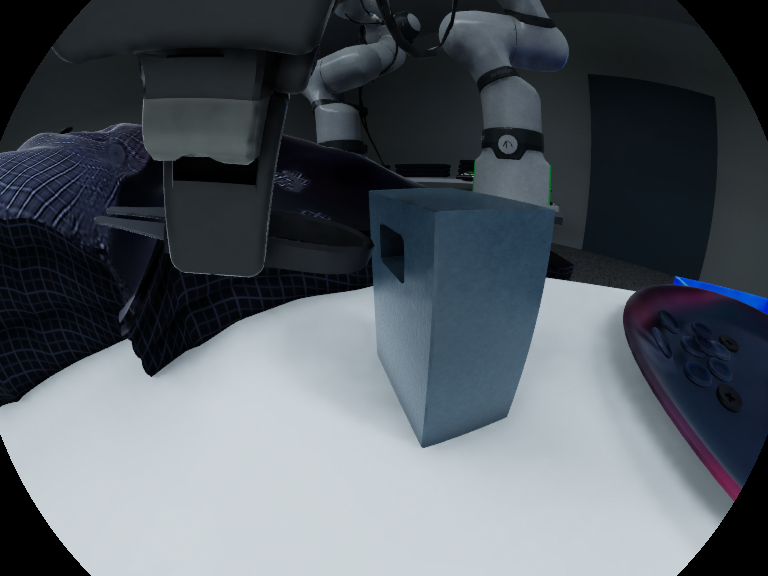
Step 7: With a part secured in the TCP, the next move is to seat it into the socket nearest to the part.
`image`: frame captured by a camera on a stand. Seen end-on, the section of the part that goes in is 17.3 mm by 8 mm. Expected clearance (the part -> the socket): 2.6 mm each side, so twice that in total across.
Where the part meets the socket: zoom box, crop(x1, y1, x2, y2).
crop(270, 120, 450, 300)
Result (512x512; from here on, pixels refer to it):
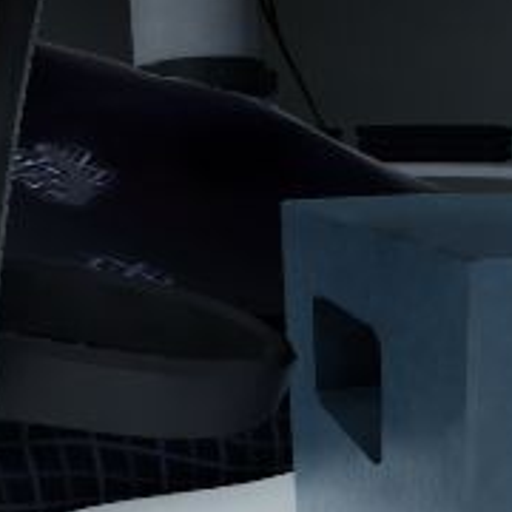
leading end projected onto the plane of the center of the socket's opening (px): (344, 370)
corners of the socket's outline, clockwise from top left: (311, 288), (381, 333), (382, 474), (315, 400)
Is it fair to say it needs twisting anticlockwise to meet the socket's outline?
Yes
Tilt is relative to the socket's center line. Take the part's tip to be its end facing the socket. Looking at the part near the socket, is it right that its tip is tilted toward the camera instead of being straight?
No
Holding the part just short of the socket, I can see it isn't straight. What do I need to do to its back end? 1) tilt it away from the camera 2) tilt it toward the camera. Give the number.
1
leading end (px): (283, 377)
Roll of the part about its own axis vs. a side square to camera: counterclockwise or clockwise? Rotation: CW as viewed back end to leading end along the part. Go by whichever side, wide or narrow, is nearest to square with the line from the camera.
clockwise
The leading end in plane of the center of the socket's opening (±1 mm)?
no
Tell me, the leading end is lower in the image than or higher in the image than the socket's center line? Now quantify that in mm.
higher, 0.2 mm
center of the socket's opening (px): (343, 371)
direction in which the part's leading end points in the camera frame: [0.89, 0.12, 0.43]
